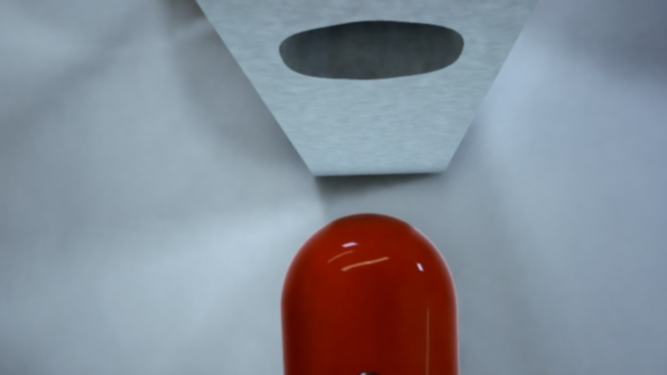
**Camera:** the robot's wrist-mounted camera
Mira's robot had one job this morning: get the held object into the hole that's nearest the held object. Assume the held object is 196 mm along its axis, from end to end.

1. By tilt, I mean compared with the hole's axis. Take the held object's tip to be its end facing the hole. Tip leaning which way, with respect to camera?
Toward the camera.
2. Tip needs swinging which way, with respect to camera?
Away from the camera.
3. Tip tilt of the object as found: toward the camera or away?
As found, the tip is tilted 7° toward the camera.
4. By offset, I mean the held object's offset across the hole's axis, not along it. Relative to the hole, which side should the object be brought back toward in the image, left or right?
Right
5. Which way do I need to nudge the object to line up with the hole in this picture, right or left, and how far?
Right, 1.1 mm
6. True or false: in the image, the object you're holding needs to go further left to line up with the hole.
False
